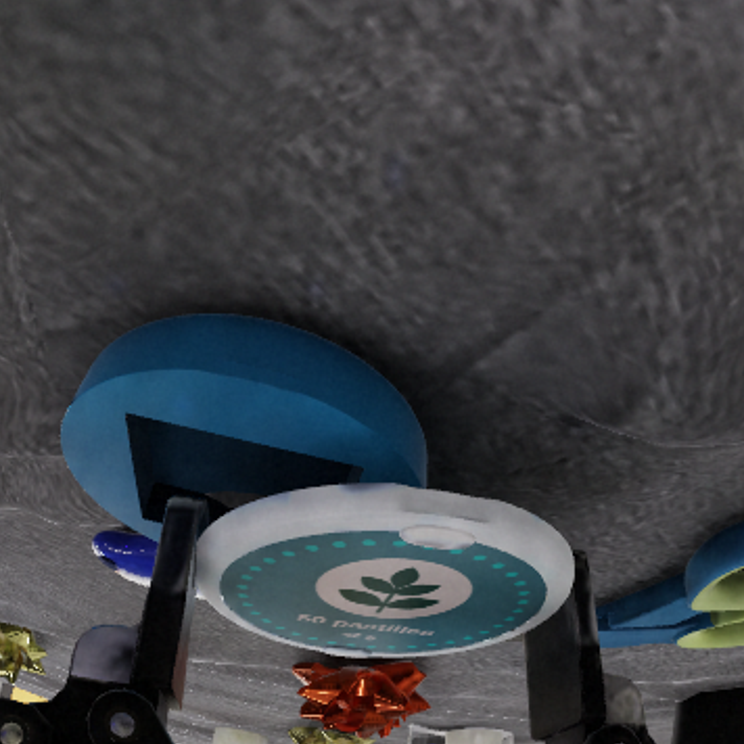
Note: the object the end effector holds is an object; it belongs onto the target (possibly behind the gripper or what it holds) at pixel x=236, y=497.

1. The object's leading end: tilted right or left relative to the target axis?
left
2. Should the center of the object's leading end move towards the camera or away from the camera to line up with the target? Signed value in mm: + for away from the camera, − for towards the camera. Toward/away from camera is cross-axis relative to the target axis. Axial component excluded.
-5.3
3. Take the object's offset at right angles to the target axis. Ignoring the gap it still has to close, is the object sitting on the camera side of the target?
No
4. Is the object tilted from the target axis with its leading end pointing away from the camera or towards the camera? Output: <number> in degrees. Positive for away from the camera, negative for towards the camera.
1
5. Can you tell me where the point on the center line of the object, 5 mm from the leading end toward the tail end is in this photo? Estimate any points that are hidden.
(382, 605)
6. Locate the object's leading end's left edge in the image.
(195, 561)
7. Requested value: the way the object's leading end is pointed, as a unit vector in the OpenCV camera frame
[0.04, -0.81, 0.59]
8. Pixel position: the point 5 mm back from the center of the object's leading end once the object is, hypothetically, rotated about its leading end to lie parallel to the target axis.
(380, 605)
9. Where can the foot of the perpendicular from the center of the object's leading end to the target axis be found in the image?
(224, 543)
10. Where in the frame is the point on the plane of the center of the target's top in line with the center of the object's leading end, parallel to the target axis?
(388, 536)
